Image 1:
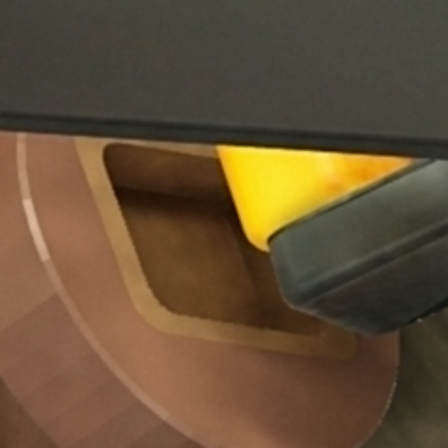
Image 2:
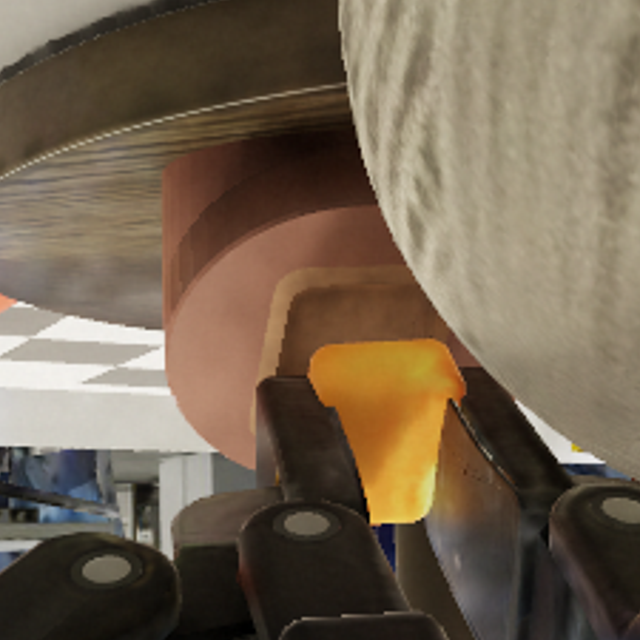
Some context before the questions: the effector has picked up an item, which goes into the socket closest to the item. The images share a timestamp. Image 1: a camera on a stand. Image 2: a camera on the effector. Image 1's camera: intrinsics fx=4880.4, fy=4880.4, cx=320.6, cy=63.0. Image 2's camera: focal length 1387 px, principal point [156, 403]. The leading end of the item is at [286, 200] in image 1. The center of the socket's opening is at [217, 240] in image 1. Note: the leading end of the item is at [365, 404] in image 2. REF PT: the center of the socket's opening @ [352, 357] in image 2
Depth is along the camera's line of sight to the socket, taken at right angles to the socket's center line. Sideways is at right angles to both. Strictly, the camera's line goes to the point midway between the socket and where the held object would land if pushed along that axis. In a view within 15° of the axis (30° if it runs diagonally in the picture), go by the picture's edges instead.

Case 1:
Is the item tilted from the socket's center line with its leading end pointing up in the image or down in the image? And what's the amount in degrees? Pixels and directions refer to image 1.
up, 4 deg

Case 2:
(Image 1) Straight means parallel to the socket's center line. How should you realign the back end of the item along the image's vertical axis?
Tilt it up

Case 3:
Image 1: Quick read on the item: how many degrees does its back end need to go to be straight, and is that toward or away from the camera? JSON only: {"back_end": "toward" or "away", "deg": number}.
{"back_end": "toward", "deg": 5}

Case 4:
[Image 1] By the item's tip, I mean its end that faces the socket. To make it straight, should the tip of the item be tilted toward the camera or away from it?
The tip should be tilted 5° away from the camera.
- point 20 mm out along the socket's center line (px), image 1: [359, 140]
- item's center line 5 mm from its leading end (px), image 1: [326, 176]
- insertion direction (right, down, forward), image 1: [-0.67, 0.48, 0.57]
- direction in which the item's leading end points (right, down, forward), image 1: [-0.75, 0.45, 0.49]
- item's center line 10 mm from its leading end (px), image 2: [379, 456]
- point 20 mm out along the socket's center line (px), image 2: [372, 471]
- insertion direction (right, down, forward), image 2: [-0.02, -0.69, 0.73]
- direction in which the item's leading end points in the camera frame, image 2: [-0.04, -0.60, 0.80]
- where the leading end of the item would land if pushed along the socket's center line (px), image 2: [356, 354]
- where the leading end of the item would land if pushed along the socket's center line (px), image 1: [222, 244]
